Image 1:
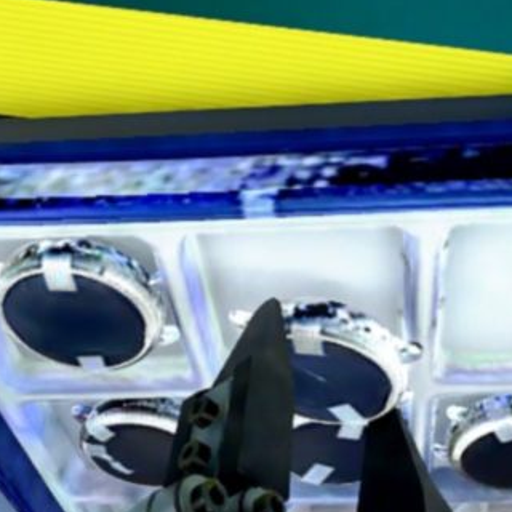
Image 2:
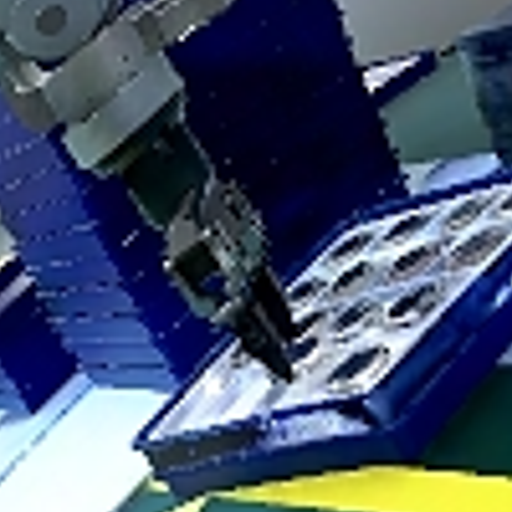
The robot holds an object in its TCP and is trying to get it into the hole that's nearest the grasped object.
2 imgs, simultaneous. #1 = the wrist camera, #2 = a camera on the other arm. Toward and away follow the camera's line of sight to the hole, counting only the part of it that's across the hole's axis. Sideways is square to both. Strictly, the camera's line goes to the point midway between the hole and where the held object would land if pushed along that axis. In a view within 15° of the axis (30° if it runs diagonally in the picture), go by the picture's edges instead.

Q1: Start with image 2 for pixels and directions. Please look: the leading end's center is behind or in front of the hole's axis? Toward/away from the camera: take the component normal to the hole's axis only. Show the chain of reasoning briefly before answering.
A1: Image 2: leading end at [300, 368], hole at [299, 379]
Image 1: leading end at [326, 344], hole at [303, 314]
Let g be the gap along the axis, d the offset away from image 2's camera, and s the offset to the right in image 2
s ≈ 4.1 mm
In image 2 it looks 5.9 mm out along the axis: 0.95 g + 0.31 d = 5.9
In image 1 it looks 7.1 mm across the axis (right is positive): 0.9 d - 0.44 s = 7.1
Solving: g = 3.0 mm, d = 9.9 mm
Final answer: behind

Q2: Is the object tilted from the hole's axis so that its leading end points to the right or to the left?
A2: left

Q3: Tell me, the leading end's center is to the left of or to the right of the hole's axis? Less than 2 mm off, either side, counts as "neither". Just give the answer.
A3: right
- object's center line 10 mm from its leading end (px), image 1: [319, 375]
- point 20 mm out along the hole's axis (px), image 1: [297, 375]
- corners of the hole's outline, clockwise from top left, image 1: [171, 232], [415, 226], [411, 382], [215, 383]
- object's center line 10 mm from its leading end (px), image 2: [295, 355]
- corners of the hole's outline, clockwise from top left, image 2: [299, 356], [352, 345], [298, 404], [247, 415]
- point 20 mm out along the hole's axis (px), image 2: [285, 354]
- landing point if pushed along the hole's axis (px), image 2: [302, 372]
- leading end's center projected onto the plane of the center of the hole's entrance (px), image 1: [327, 336]

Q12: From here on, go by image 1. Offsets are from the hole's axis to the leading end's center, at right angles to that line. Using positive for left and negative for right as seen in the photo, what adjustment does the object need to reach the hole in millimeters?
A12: +6.9 mm

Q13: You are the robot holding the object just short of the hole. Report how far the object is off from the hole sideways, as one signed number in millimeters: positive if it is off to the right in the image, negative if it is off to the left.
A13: +6.9 mm
